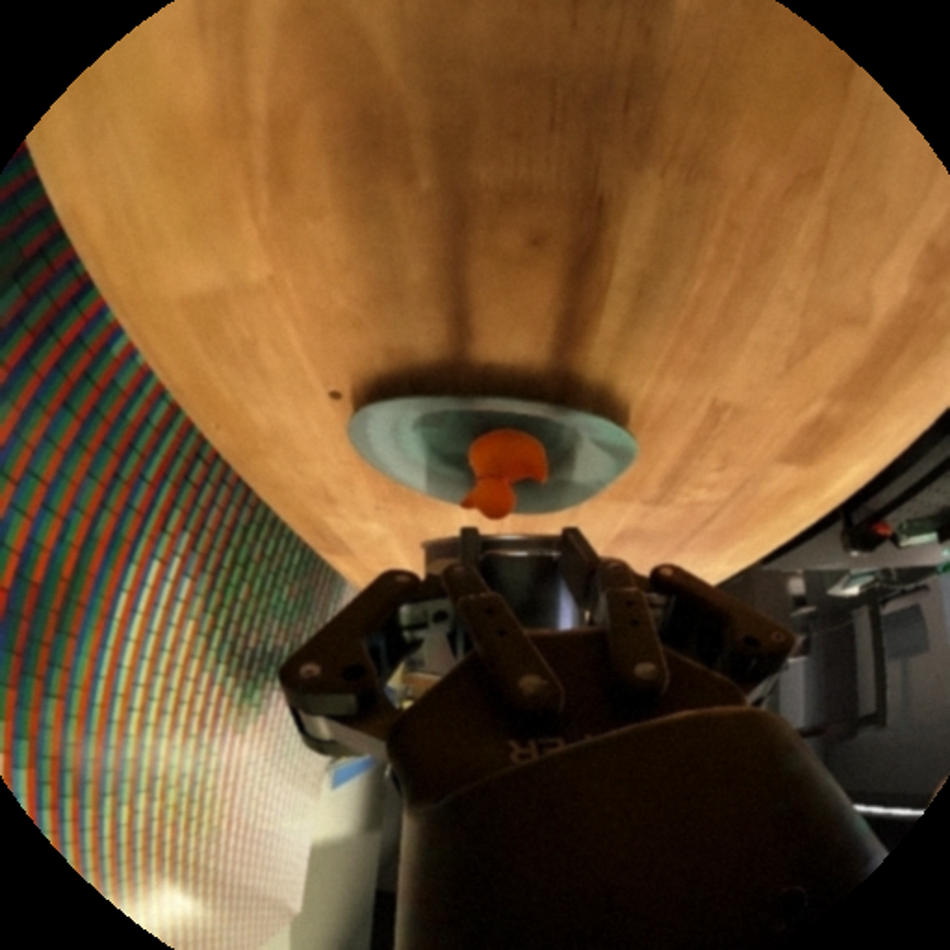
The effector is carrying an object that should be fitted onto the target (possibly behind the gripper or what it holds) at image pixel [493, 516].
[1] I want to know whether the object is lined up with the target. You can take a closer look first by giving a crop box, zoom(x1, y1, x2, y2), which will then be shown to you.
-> zoom(370, 390, 610, 630)
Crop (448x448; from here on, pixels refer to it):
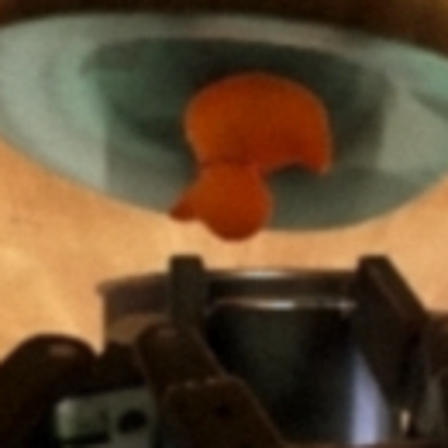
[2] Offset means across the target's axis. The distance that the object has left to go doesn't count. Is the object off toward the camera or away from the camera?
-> away from the camera
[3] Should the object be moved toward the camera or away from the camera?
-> toward the camera
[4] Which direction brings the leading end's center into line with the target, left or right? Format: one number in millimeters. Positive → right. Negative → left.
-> -8
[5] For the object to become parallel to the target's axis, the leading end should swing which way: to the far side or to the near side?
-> far side
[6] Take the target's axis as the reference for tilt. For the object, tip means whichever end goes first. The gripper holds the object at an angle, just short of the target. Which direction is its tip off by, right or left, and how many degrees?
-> Left, 6 degrees
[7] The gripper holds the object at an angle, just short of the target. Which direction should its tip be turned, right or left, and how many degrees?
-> Right, 6 degrees
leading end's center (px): (251, 288)
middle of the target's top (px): (231, 235)
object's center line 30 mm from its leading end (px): (252, 385)
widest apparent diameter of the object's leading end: 312 px
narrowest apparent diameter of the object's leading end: 37 px
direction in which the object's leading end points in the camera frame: [0.00, -0.96, 0.29]
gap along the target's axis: 13 mm
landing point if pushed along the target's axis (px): (254, 249)
